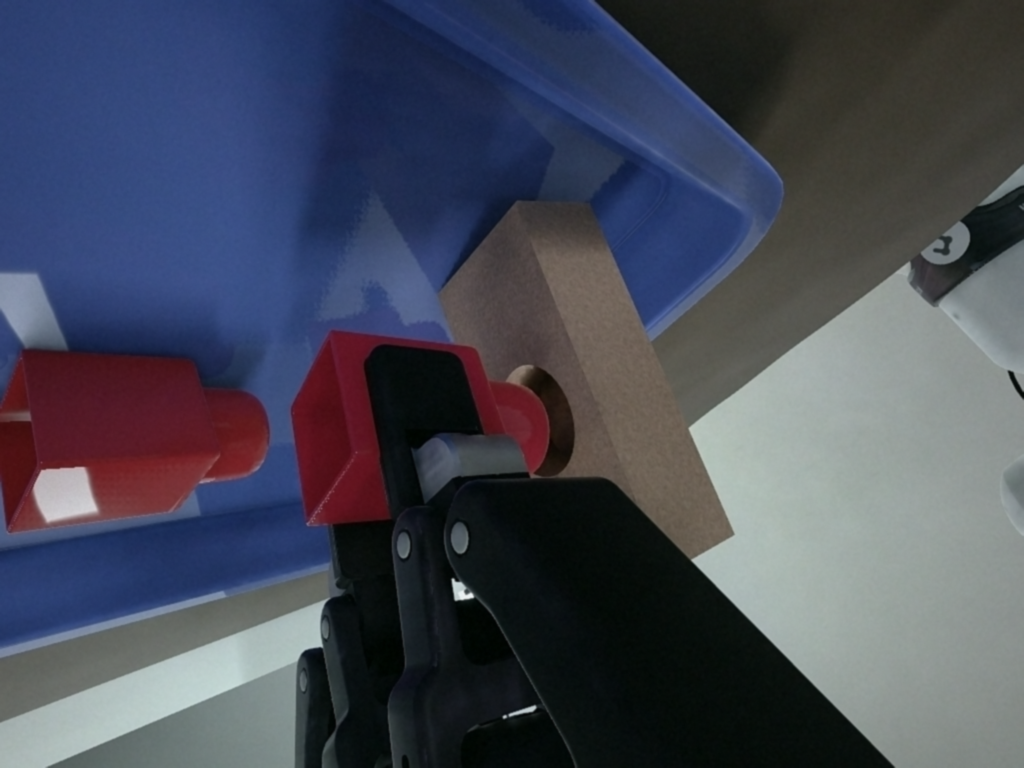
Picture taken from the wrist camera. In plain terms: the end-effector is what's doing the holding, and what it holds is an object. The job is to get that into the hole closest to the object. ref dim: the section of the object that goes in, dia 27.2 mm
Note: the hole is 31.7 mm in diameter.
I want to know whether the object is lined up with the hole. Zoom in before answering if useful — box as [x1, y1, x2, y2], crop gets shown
[220, 240, 660, 680]
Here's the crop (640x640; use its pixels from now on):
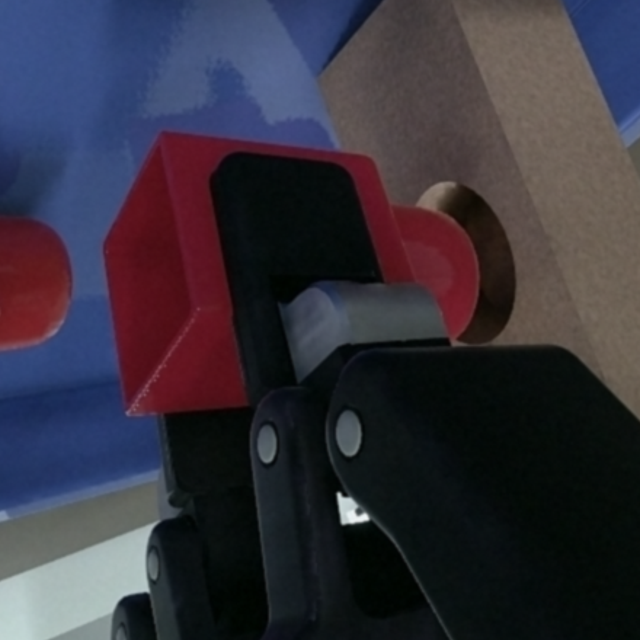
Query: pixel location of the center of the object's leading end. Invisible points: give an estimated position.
x=444, y=280
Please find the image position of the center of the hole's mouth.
x=457, y=264
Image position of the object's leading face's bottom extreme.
x=450, y=343
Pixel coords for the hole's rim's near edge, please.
x=511, y=249
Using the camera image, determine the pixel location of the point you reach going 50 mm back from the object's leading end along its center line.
x=187, y=275
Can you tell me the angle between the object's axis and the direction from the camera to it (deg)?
52°
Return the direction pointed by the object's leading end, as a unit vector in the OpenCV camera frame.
[0.80, 0.06, 0.60]
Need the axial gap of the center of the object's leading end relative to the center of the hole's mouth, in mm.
4.1 mm
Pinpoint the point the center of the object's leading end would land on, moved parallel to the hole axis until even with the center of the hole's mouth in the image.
x=461, y=275
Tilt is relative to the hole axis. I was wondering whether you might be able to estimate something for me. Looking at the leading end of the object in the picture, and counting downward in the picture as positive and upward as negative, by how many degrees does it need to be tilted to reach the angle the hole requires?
-13°
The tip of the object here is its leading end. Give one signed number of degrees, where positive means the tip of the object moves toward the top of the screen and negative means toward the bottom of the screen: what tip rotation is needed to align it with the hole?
13
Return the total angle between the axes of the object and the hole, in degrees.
13°
